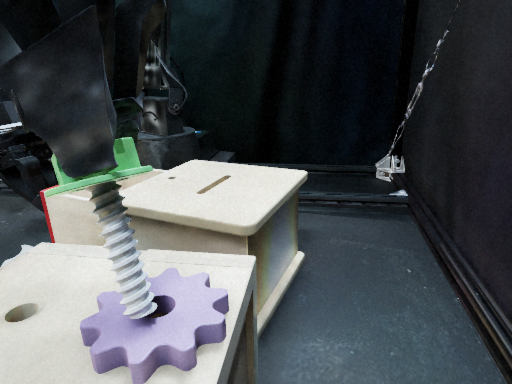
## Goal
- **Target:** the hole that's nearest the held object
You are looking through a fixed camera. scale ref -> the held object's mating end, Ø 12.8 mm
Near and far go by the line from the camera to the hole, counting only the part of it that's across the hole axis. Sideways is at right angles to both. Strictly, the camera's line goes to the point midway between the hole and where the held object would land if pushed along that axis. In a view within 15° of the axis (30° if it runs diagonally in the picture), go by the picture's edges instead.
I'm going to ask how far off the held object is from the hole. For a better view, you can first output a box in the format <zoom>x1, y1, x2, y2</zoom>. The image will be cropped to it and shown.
<zoom>0, 160, 220, 380</zoom>
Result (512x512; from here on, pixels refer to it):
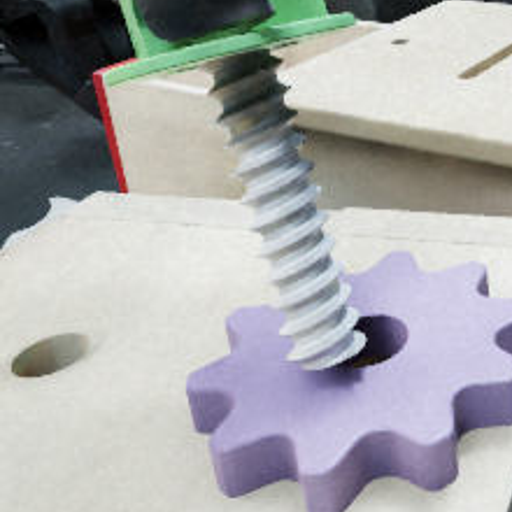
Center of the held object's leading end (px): [332, 353]
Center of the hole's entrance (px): [366, 339]
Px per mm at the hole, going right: 6.5
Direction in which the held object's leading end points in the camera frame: [0.25, 0.96, 0.09]
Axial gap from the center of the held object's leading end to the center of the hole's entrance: 4 mm
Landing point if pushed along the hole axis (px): [335, 373]
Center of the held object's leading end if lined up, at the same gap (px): [364, 320]
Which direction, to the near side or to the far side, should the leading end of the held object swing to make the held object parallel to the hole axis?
Far side
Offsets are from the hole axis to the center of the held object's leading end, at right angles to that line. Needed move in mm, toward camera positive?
-6 mm
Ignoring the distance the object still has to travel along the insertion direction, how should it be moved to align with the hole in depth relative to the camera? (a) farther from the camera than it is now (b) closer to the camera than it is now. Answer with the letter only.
a
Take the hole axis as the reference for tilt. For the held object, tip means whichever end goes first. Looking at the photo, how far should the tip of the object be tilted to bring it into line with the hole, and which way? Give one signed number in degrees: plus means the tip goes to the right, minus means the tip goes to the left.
-7°
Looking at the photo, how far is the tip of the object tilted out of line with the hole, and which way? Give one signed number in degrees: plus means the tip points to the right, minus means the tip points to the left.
7°
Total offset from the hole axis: 8 mm
